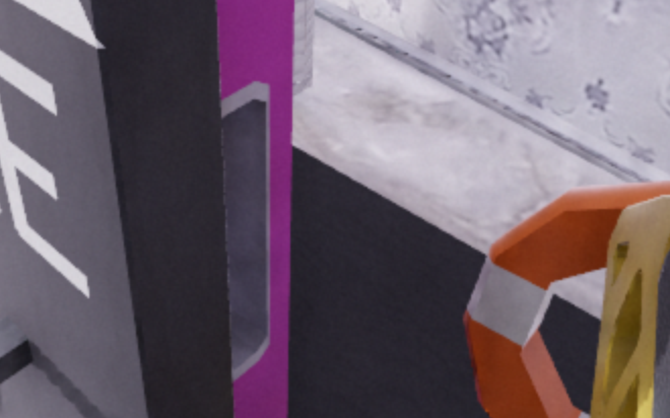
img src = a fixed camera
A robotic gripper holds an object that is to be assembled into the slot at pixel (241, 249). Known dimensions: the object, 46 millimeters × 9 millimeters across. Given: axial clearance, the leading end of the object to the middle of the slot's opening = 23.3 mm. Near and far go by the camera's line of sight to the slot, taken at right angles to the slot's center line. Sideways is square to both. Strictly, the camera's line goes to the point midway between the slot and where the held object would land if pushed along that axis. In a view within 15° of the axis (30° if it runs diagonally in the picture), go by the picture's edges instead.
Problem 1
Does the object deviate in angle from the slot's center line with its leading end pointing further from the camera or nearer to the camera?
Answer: nearer
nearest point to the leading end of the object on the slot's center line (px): (378, 343)
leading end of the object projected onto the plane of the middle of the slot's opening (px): (354, 202)
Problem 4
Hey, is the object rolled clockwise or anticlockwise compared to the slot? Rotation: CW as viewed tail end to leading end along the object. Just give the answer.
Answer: clockwise
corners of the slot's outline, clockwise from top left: (207, 126), (266, 91), (267, 342), (221, 381)
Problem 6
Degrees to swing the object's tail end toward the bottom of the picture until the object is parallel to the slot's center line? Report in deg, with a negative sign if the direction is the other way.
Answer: 3.3
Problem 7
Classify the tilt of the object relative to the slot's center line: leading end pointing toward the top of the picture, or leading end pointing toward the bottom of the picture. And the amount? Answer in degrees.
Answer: 3.3° down
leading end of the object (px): (482, 276)
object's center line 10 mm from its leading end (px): (550, 311)
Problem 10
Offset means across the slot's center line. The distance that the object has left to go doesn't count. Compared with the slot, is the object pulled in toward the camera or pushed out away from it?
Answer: Pushed out
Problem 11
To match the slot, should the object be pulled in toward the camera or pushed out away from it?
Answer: Pulled in
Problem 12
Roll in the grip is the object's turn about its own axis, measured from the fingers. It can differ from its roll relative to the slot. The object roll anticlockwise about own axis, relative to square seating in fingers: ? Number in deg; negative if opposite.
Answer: -19.8
